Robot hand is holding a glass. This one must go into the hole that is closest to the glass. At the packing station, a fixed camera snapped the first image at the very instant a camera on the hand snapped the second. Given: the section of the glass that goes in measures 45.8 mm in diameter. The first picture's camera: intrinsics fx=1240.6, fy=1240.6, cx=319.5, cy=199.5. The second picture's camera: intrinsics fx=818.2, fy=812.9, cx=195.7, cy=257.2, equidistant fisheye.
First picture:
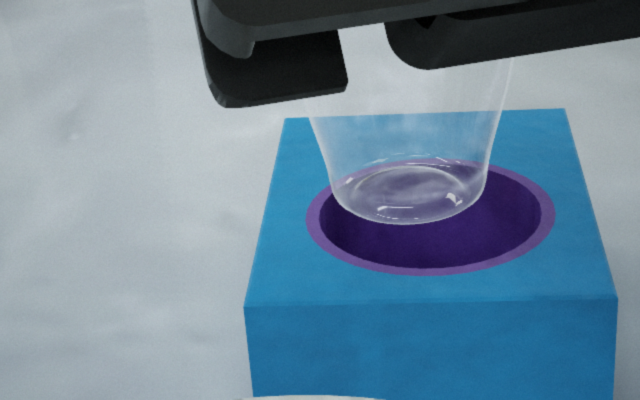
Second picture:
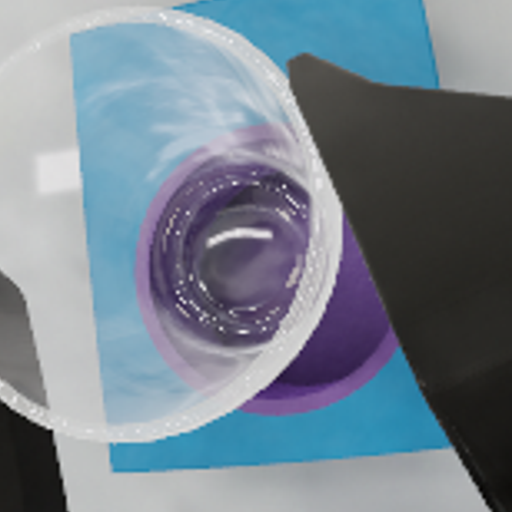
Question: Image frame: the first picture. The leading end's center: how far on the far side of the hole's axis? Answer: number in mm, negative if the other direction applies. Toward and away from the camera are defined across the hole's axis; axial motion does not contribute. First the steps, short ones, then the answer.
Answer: The first picture: leading end at [408, 195], hole at [429, 212]
The second picture: leading end at [242, 256], hole at [272, 267]
Let g be the gap along the axis, d the offset away from the first picture's camera, and s the offset to the right in the first picture
s ≈ -4.5 mm
In the first picture it looks 3.8 mm out along the axis: 0.88 g + 0.47 d = 3.8
In the second picture it looks -0.7 mm across the axis (down is positive): -0.93 d - 0.37 s = -0.7
Solving: g = 3.0 mm, d = 2.5 mm
So: 2.5
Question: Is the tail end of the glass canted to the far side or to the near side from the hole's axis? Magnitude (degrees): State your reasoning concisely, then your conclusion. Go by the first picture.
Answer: Leading end at [408, 195]
20 mm back along its center line: [405, 112]
If it were straight, that would be at [405, 112]
The difference has a component of 0.5 px to the far side
At about 1.85 px/mm, that's 0.5 / 1.85 = 0.3 mm
Its tail end leans asin(0.3 / 20) = 1° that way, so its leading end points to the near side
So: 1° to the far side
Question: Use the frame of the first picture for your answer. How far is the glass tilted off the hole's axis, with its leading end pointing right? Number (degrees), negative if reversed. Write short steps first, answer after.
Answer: Leading end at [408, 195]
20 mm back along its center line: [405, 112]
If it were straight, that would be at [405, 112]
The difference has a component of 0.3 px left
At about 4.66 px/mm, that's 0.3 / 4.66 = 0.1 mm
Its tail end leans asin(0.1 / 20) = 0° that way
So: 0
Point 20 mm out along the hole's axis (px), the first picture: [426, 129]
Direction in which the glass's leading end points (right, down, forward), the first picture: [0.07, 0.89, 0.45]
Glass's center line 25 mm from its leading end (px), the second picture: [198, 242]
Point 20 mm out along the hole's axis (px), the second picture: [242, 260]
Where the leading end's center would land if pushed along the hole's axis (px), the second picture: [247, 257]
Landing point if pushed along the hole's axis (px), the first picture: [409, 207]
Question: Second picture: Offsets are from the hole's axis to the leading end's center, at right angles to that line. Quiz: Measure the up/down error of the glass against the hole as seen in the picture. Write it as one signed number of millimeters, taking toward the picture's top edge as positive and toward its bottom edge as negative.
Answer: +2.0 mm
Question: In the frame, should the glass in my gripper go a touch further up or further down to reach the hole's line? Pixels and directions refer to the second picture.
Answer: down
